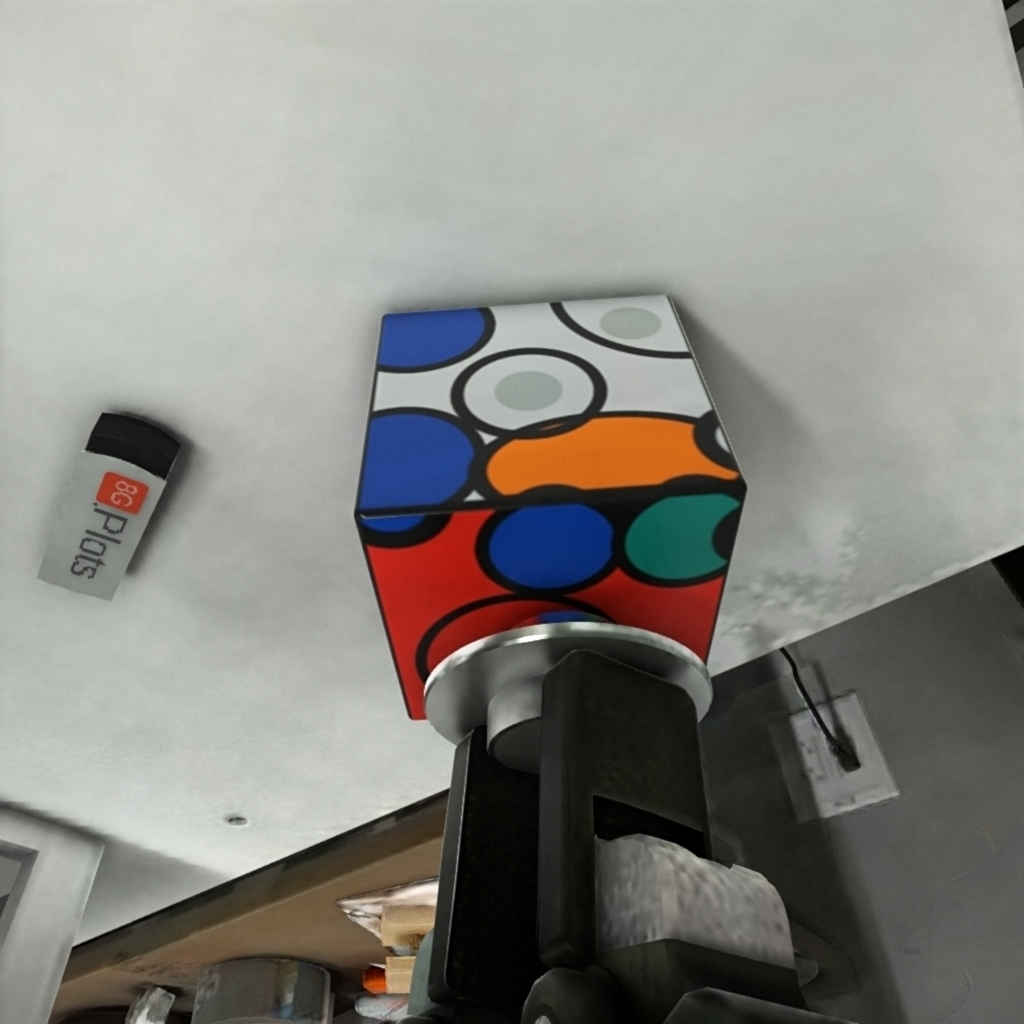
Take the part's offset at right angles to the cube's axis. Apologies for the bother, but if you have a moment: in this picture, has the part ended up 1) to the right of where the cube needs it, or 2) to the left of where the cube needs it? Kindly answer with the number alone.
1
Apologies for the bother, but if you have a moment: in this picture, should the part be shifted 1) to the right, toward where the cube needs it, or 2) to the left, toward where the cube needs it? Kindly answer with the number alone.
2
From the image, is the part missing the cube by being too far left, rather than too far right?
No
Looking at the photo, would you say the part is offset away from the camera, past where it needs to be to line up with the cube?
Yes
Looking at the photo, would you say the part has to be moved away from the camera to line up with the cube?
No
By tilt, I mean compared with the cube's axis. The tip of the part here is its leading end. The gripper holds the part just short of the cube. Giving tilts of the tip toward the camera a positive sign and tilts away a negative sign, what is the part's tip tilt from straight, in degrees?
+5°
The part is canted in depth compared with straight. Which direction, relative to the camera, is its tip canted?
Toward the camera
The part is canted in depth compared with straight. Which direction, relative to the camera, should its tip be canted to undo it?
Away from the camera
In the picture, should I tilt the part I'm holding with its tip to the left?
Yes
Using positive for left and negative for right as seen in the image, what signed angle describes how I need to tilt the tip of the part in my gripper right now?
3°
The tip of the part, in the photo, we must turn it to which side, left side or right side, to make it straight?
left
